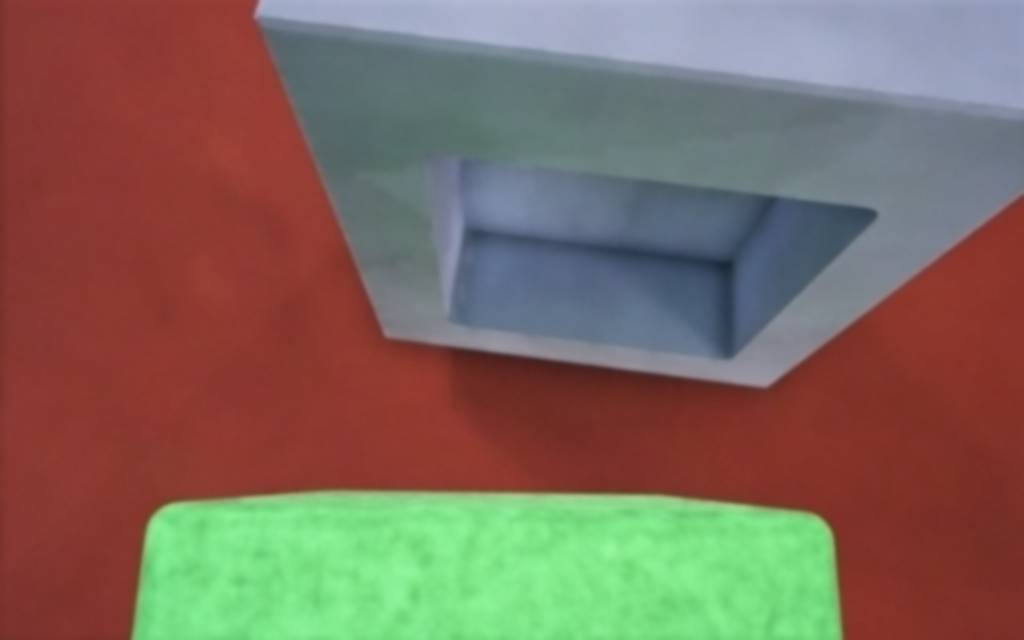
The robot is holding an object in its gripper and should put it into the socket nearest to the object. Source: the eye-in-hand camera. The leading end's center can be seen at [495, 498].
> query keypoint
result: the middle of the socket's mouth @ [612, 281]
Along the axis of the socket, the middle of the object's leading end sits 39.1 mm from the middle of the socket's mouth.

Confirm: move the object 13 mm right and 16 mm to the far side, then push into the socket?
No. Swing the object's back end 6.1° left and 9.5° to the near side, pivoting on its leading end. Then make that move, and guide it straight in.
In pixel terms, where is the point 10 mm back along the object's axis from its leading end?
[493, 585]
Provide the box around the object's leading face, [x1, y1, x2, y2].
[142, 490, 838, 513]
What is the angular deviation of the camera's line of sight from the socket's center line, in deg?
63.6°
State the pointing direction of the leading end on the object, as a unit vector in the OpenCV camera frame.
[0.01, -0.97, 0.23]
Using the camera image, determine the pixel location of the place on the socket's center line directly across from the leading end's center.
[592, 525]
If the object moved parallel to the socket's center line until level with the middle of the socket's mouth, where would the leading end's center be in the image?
[532, 223]
